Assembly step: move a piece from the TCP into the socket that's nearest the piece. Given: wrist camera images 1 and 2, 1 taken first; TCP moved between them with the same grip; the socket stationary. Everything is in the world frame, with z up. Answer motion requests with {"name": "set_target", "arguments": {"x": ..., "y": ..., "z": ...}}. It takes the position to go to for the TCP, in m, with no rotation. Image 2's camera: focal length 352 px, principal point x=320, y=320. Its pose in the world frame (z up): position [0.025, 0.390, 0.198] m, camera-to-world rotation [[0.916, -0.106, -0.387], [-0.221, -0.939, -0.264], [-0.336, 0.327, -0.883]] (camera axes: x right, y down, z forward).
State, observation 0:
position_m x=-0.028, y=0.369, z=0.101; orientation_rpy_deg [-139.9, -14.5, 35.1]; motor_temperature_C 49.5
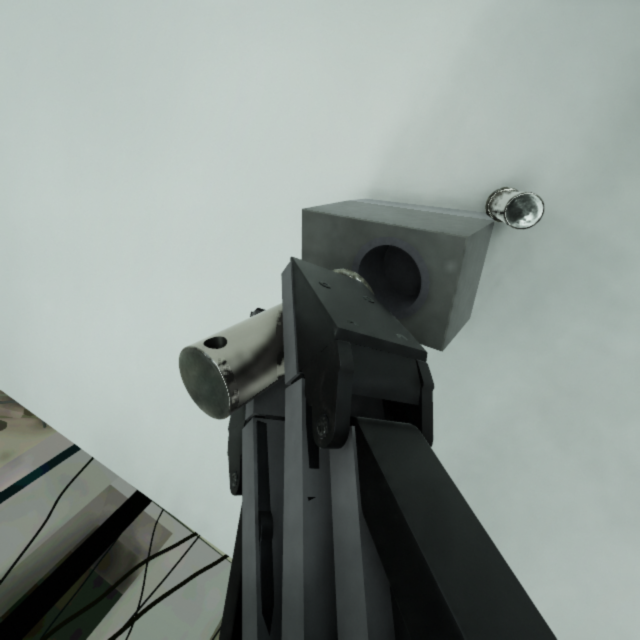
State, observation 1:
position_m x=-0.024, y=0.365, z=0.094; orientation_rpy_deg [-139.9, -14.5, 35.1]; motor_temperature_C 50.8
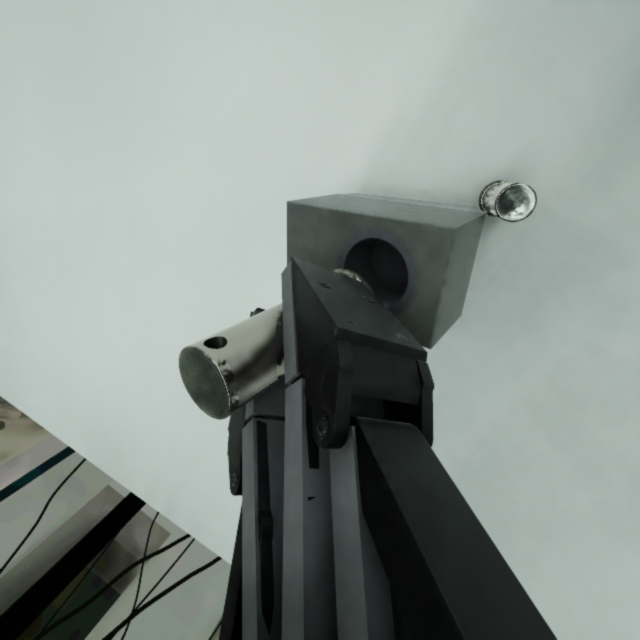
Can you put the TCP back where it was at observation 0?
{"name": "set_target", "arguments": {"x": -0.028, "y": 0.369, "z": 0.101}}
